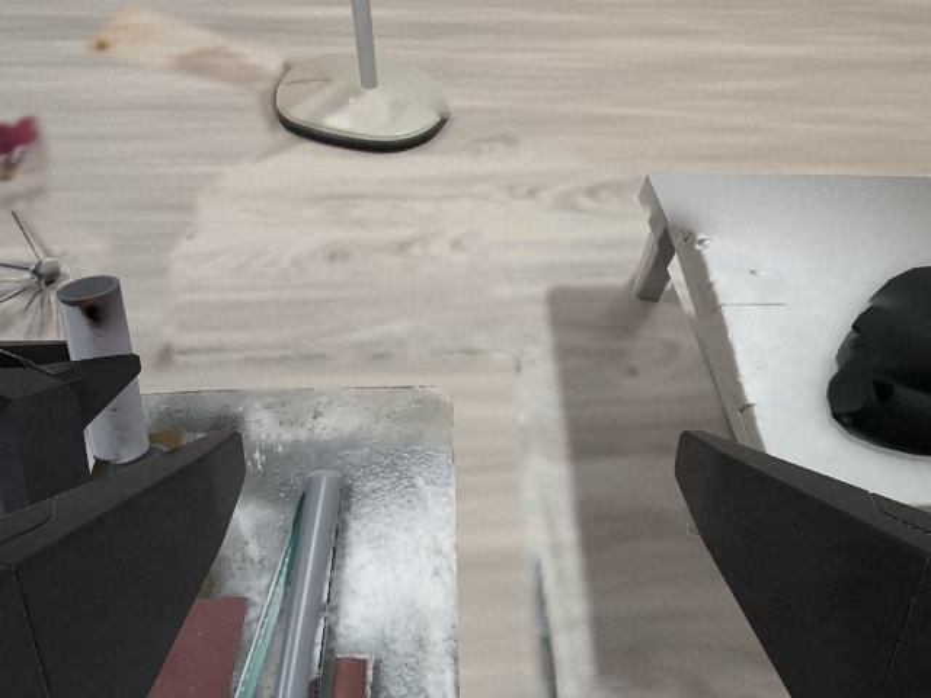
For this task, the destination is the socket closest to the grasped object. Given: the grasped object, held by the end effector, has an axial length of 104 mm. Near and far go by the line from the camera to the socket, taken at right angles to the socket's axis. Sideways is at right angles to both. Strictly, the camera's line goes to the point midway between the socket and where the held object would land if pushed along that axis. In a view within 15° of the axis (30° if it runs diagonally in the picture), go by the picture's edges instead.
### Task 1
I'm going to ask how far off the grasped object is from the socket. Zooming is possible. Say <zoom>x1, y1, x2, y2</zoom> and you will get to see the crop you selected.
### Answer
<zoom>0, 280, 250, 530</zoom>
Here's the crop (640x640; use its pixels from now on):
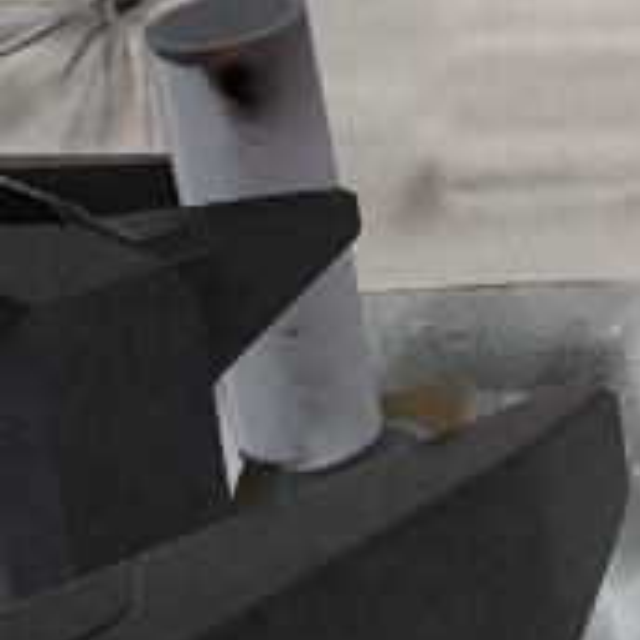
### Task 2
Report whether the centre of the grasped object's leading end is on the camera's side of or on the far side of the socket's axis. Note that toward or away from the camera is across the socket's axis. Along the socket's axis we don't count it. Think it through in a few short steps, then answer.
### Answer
Leading end at (310, 435), socket at (350, 465)
Gap along the axis ≈ 1.2 mm
Pushed straight in, it lands at (311, 440)
Its miss has a component of 32.9 px away from the camera
Scale that way ≈ 2.15 px/mm
Offset = 32.9 / 2.15 = 15.3 mm
=> Far side
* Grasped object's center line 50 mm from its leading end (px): (271, 242)
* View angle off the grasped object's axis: 60°
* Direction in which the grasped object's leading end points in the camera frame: [-0.07, 0.92, 0.38]
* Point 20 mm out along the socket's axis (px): (336, 388)
